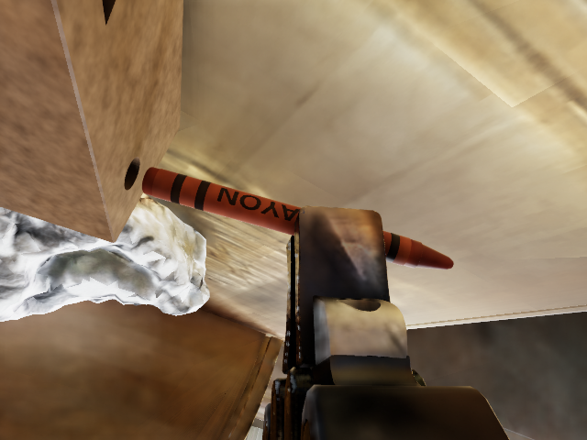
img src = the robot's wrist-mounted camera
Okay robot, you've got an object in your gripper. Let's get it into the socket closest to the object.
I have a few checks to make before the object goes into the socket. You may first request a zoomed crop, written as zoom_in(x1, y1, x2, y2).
zoom_in(80, 100, 260, 280)
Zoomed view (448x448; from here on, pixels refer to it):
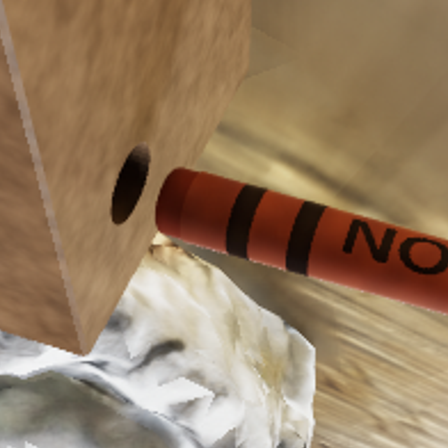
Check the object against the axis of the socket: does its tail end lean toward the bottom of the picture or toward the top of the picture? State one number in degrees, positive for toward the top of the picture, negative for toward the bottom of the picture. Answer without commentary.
3
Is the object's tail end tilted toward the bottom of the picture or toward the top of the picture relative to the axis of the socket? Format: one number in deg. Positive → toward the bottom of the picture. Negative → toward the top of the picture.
-3
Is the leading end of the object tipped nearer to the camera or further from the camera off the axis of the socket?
further
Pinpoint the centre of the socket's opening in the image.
(131, 183)
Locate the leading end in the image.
(167, 199)
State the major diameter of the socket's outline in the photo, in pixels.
88 px
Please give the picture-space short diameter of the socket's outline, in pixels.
28 px
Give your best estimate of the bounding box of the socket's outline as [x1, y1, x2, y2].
[110, 142, 150, 225]
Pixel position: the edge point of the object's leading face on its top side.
(177, 165)
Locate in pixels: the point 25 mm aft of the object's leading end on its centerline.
(393, 262)
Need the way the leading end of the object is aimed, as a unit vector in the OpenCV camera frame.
[-0.96, -0.27, -0.04]
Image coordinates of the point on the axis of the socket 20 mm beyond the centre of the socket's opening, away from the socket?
(311, 244)
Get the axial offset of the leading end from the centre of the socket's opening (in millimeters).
4 mm
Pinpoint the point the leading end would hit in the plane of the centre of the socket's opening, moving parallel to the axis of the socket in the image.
(130, 186)
